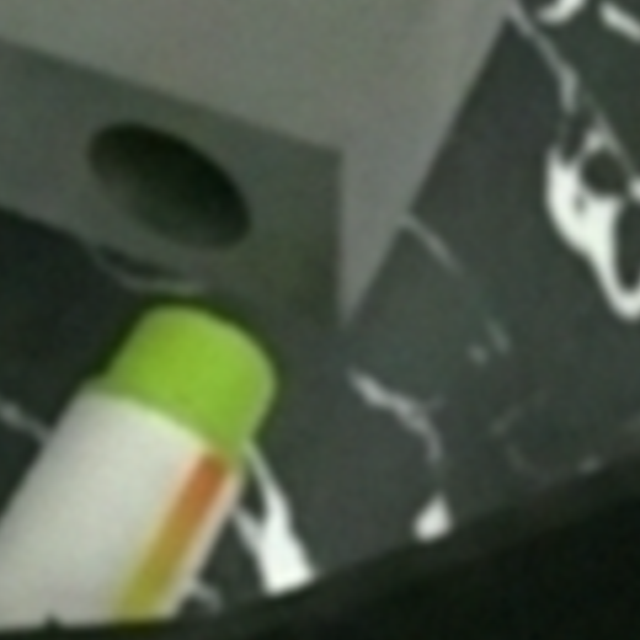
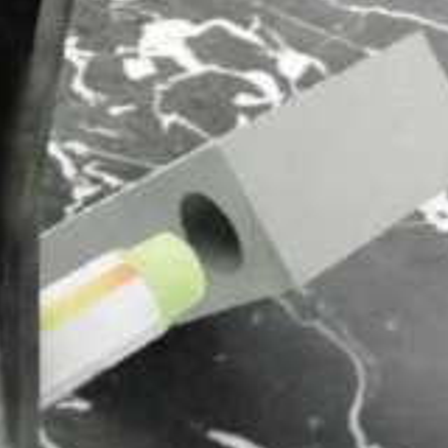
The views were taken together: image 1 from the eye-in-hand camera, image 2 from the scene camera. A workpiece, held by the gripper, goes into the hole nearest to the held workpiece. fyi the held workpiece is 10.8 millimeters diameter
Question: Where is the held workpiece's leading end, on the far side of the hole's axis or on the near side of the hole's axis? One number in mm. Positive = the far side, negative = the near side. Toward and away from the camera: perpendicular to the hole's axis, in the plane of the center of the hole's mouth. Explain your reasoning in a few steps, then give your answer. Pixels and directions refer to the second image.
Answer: The second image: leading end at (181, 265), hole at (210, 234)
The first image: leading end at (209, 352), hole at (167, 188)
Let g be the gap along the axis, d the offset away from the second image's camera, and s the offset downward in the second image
s ≈ 1.3 mm
In the second image it looks 4.7 mm out along the axis: 0.88 g + 0.48 d = 4.7
In the first image it looks 7.4 mm across the axis (right is positive): -0.89 d + 0.46 s = 7.4
Solving: g = 9.5 mm, d = -7.6 mm
Answer: -7.6

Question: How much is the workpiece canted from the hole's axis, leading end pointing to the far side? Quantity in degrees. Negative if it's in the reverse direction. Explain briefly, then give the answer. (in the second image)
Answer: Leading end at (181, 265)
10 mm back along its center line: (111, 307)
If it were straight, that would be at (111, 308)
The difference has a component of 0.3 px to the near side
At about 3.74 px/mm, that's 0.3 / 3.74 = 0.1 mm
Its rear end leans asin(0.1 / 10) = 1° that way, so its leading end points to the far side
Answer: +1

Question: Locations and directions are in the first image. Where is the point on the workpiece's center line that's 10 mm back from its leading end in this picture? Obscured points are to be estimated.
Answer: (132, 488)

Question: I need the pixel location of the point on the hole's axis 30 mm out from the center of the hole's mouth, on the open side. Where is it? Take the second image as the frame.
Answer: (2, 359)

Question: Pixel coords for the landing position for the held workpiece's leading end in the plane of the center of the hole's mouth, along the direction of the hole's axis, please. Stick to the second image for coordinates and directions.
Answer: (243, 228)

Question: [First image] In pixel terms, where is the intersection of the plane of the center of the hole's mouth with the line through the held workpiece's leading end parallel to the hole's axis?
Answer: (276, 235)
